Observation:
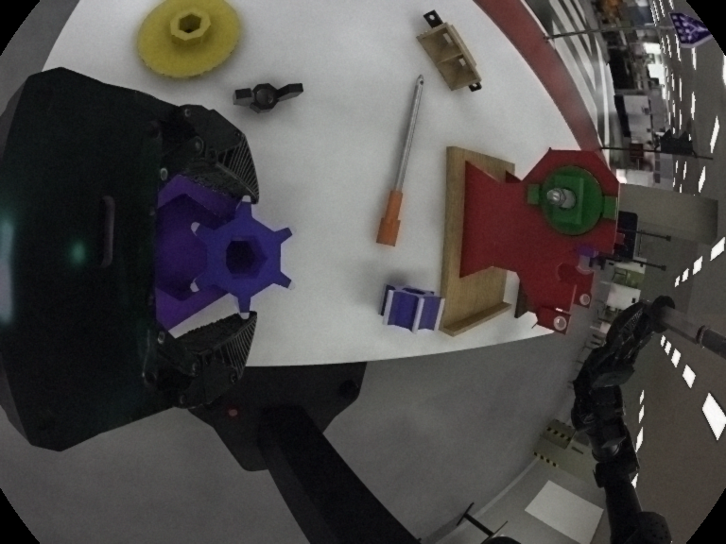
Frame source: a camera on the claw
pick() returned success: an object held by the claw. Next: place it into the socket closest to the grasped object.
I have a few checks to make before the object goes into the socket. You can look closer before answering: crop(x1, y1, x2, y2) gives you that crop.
crop(50, 70, 390, 410)
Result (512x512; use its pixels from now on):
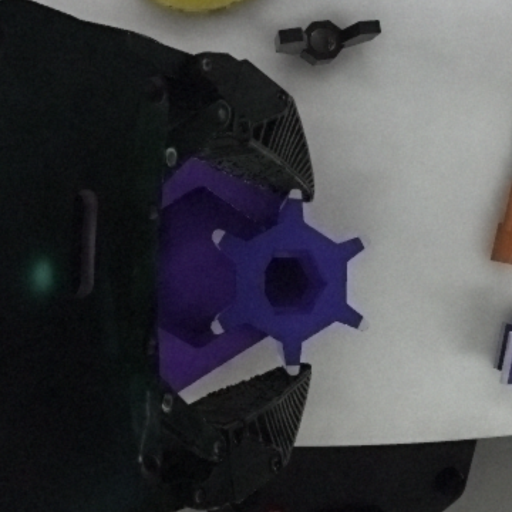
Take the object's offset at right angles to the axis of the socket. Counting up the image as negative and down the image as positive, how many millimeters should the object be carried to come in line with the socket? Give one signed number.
-9.8 mm
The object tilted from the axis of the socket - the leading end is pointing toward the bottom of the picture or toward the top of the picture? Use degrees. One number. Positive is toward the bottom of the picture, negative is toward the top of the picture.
10.5
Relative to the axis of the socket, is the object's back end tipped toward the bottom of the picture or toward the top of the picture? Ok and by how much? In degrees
Up, 10.5°
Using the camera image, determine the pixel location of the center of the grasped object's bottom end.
(282, 282)
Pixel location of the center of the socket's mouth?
(197, 269)
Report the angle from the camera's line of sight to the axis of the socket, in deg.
8.6°
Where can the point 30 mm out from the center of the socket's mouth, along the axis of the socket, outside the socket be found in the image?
(195, 280)
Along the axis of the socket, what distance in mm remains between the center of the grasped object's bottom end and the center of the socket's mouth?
Can't tell exactly when looking along the axis: probably 0 to 13 mm. A side view would help.
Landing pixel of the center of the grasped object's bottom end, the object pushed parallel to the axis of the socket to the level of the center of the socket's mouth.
(279, 278)
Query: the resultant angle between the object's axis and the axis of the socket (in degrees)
10.8°
